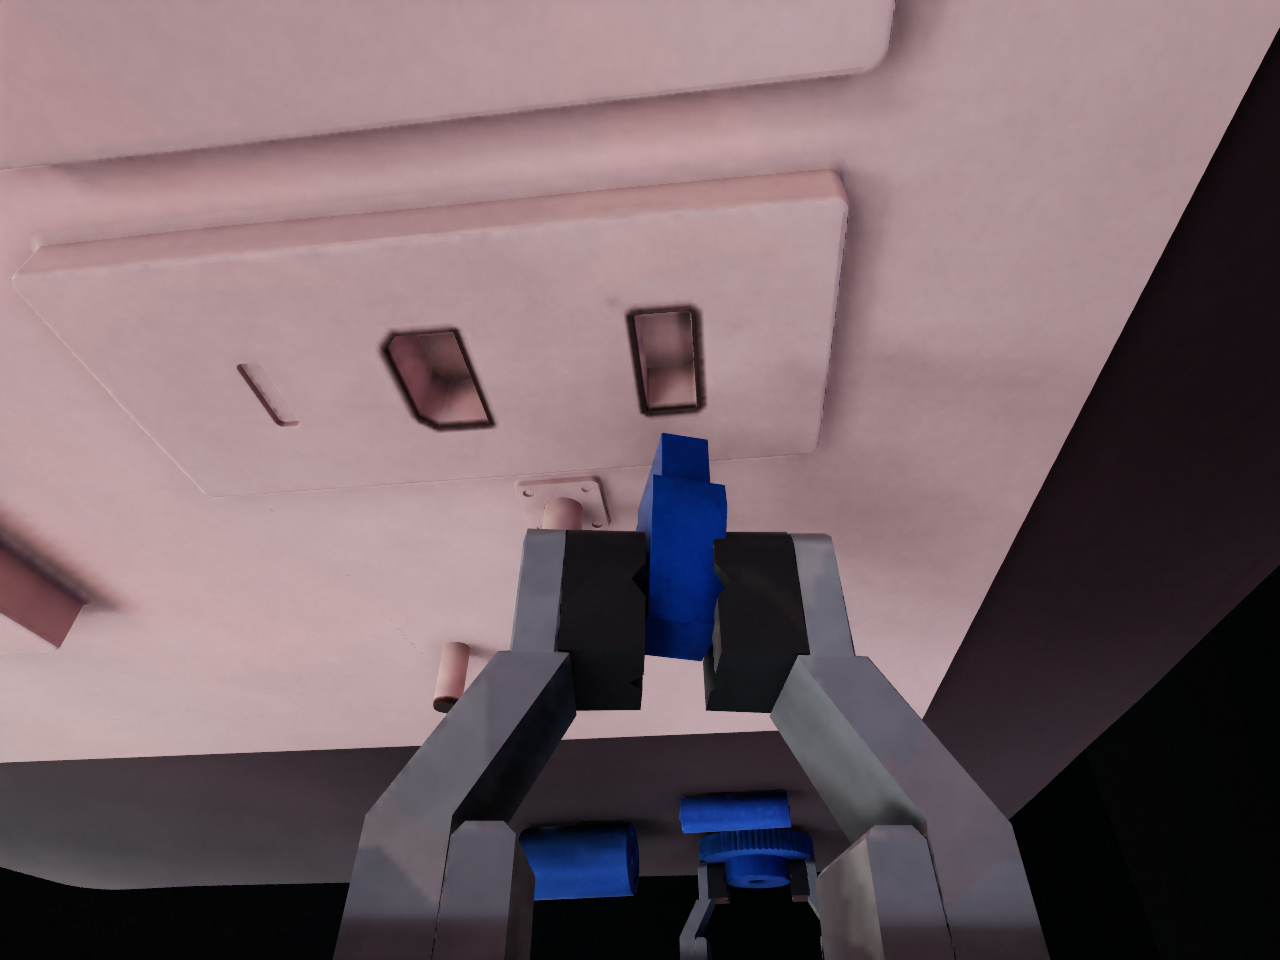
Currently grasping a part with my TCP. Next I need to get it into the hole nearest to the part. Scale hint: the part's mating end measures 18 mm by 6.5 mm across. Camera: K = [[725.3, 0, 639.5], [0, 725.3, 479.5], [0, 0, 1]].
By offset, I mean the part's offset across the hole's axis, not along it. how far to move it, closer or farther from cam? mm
closer, 3 mm
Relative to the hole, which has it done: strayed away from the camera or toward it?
away
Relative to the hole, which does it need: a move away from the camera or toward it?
toward
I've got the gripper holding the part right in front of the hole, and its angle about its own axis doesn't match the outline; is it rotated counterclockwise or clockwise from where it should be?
It's rotated 17° clockwise from where it should be.
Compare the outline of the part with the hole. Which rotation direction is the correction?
Counterclockwise
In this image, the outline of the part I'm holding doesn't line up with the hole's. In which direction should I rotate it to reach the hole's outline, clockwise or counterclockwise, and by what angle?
Counterclockwise, 17°.
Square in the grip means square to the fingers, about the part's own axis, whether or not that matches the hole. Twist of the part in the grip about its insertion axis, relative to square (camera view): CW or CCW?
CW
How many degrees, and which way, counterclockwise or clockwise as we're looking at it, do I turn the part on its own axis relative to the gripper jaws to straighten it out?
9 degrees counterclockwise
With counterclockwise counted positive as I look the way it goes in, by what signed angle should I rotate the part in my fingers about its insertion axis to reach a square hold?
9°
